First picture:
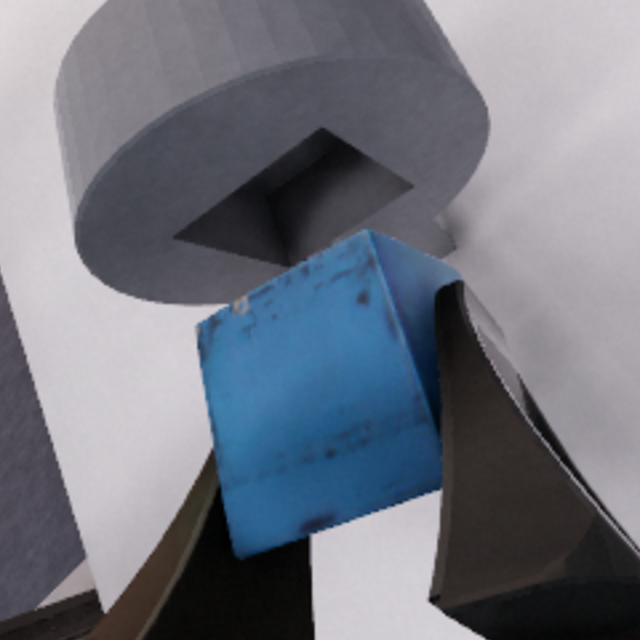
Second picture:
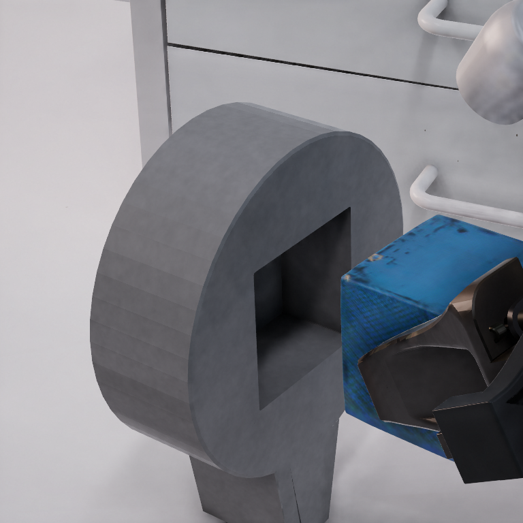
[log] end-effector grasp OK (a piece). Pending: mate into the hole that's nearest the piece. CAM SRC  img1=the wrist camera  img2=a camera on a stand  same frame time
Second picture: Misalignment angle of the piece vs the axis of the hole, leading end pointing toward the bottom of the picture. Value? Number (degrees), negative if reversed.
-1
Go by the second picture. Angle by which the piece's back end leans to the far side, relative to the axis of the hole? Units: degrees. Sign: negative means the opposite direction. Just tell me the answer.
-4
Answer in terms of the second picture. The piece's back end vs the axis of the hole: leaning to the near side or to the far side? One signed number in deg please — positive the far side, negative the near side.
-4
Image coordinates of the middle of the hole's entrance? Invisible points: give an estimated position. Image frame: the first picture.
[303, 210]
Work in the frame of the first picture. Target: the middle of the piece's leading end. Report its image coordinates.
[336, 293]
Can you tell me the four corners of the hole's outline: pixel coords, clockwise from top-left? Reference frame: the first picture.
[170, 238], [321, 126], [415, 186], [290, 268]
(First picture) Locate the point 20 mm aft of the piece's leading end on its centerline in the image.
[359, 370]
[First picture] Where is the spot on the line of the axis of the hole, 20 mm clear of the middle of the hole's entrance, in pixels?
[325, 270]
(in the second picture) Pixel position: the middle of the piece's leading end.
[390, 312]
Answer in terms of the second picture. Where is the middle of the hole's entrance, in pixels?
[305, 307]
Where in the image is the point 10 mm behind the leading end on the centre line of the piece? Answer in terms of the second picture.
[416, 321]
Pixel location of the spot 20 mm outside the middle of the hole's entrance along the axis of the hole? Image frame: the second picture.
[356, 326]
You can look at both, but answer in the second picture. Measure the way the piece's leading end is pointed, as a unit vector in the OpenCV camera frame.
[-0.75, -0.29, 0.59]
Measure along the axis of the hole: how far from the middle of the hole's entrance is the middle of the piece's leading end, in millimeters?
30.2 mm
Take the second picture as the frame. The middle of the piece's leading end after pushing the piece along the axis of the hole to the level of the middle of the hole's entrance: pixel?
[312, 283]
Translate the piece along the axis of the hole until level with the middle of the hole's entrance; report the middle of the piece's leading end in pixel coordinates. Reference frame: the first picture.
[299, 196]
